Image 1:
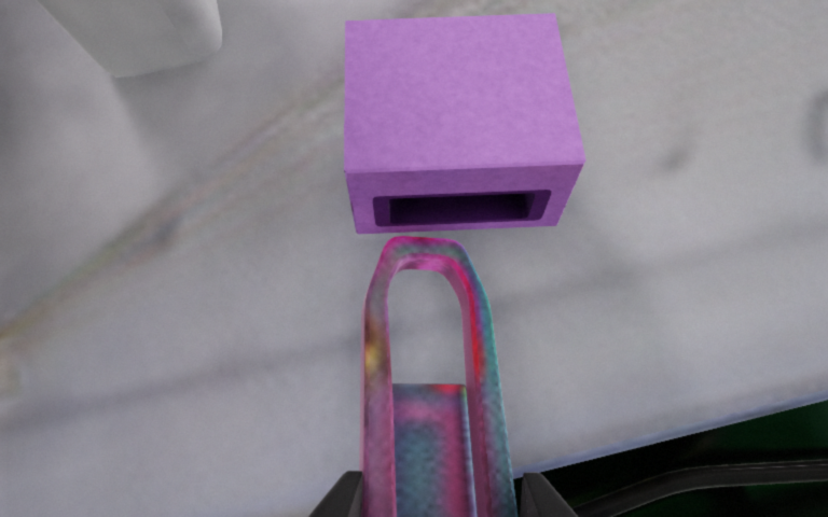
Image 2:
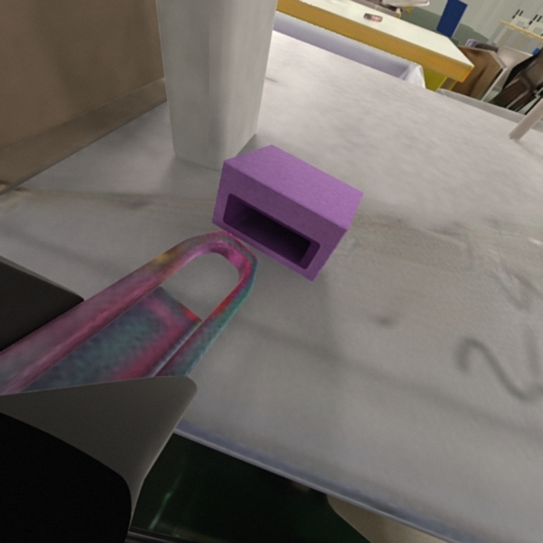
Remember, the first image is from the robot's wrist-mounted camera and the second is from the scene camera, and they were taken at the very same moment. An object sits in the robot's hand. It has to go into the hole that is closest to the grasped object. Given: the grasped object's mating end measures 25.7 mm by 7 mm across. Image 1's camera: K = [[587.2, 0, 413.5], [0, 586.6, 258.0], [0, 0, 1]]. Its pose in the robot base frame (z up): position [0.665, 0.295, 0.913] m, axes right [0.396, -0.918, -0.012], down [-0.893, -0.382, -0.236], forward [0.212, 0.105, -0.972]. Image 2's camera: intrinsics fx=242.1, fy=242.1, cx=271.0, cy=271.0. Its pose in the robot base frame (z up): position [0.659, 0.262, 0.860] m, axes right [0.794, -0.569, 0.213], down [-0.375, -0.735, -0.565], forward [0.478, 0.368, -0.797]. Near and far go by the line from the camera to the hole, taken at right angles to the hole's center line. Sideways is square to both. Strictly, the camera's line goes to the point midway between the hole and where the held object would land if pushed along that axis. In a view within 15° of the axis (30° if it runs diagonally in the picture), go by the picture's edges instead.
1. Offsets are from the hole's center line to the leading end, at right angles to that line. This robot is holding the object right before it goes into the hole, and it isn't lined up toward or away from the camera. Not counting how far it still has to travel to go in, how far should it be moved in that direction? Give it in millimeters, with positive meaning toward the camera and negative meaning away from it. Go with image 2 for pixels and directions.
+14 mm
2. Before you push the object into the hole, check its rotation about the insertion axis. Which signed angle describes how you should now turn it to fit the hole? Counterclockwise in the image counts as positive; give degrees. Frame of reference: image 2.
+12.8°
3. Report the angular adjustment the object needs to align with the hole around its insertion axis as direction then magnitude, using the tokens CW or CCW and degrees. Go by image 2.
CCW 12.8
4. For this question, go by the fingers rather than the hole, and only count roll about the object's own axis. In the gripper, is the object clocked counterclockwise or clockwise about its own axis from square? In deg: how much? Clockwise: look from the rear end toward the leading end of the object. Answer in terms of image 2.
14.9 degrees clockwise
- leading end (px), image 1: (422, 243)
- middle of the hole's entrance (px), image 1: (460, 209)
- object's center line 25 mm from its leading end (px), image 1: (428, 355)
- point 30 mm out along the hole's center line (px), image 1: (474, 355)
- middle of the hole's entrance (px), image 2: (268, 232)
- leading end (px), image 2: (239, 249)
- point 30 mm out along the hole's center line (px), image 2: (216, 282)
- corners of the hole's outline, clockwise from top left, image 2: (236, 199), (311, 242), (299, 264), (229, 223)
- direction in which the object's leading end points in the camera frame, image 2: [0.41, -0.53, 0.75]
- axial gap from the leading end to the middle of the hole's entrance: 1 mm
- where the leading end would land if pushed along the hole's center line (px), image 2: (240, 248)
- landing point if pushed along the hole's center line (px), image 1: (421, 239)
